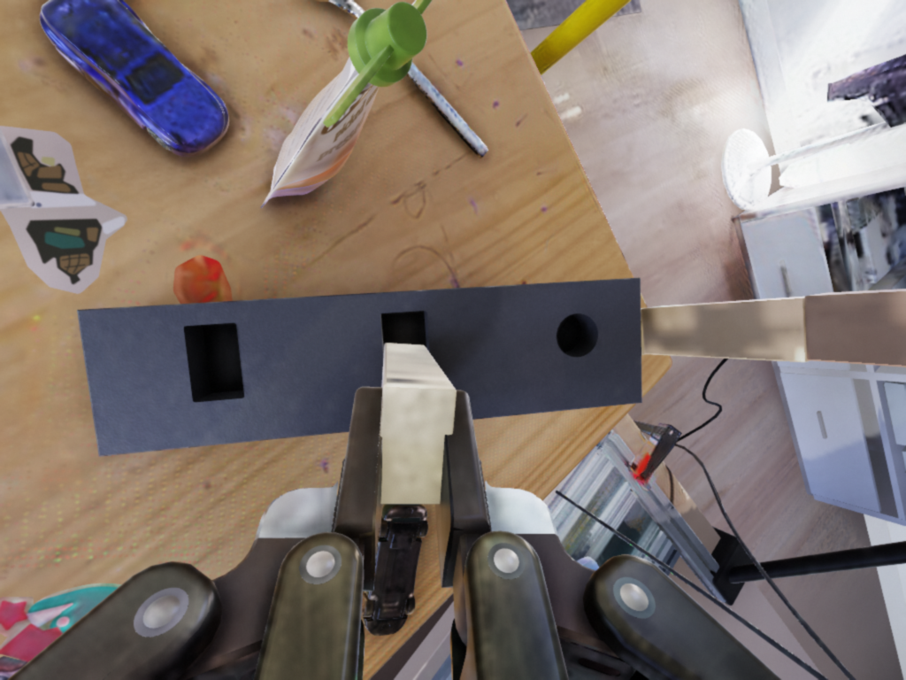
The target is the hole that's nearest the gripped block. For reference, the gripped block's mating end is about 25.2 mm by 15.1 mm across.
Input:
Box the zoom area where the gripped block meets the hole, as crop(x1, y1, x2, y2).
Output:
crop(310, 250, 560, 500)
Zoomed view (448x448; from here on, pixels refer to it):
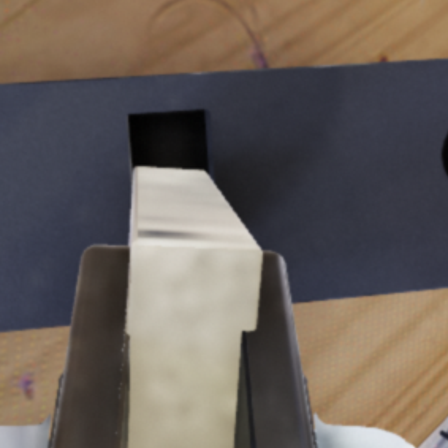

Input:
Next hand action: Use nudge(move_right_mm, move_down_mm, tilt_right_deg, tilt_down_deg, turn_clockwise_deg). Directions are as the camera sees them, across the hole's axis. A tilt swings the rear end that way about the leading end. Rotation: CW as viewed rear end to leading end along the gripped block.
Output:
nudge(1.7, -10.1, -1, -1, -8)

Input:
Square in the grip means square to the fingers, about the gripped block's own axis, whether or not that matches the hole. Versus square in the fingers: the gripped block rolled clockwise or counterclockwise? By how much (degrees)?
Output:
1 deg clockwise

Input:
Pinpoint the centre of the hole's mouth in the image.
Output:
[172, 176]

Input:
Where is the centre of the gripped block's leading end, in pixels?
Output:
[166, 226]

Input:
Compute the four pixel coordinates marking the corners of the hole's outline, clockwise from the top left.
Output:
[126, 114], [209, 108], [218, 236], [135, 243]

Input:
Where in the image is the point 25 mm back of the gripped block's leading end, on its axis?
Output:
[171, 255]

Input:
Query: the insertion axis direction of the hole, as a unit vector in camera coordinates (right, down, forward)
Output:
[-0.14, -0.10, 0.99]

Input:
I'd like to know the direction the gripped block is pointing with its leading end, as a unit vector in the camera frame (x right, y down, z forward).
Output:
[-0.16, -0.12, 0.98]

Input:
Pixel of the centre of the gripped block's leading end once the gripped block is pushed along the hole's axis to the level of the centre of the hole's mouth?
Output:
[165, 222]

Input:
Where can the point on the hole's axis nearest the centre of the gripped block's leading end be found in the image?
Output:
[173, 178]

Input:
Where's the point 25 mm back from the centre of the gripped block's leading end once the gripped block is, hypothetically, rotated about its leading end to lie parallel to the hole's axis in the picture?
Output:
[169, 252]
